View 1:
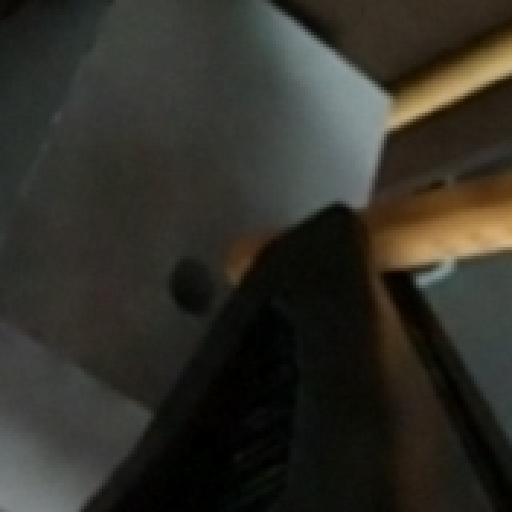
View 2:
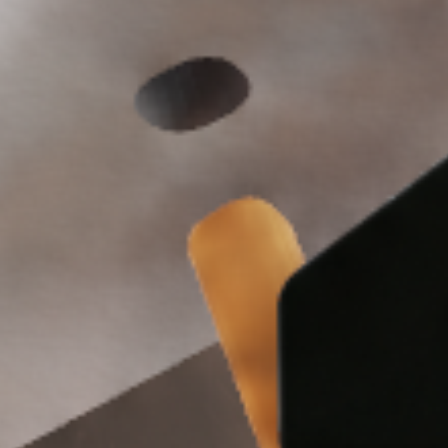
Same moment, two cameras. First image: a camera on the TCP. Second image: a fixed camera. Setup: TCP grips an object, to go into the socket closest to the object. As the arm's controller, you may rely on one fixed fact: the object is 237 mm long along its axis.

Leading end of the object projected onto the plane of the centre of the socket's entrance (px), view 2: (197, 93)
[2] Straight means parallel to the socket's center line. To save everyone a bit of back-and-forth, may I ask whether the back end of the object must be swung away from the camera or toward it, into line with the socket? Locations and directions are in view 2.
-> Away
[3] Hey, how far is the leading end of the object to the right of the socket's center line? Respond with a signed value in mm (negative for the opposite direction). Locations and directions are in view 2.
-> 0
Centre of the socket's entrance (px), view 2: (192, 95)
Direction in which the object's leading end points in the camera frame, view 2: [-0.33, -0.77, 0.55]
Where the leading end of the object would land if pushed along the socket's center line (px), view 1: (191, 288)
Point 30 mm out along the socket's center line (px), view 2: (290, 443)
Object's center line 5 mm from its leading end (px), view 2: (255, 279)
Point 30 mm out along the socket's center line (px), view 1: (328, 230)
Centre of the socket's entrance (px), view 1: (192, 286)
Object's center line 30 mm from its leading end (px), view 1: (393, 234)
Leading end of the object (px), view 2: (235, 227)
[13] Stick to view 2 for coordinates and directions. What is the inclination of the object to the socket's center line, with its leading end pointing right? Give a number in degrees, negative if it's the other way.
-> -4
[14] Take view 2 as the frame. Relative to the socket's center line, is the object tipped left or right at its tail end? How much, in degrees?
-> Right, 4°
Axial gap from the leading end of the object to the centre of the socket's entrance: 12 mm
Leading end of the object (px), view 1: (242, 267)
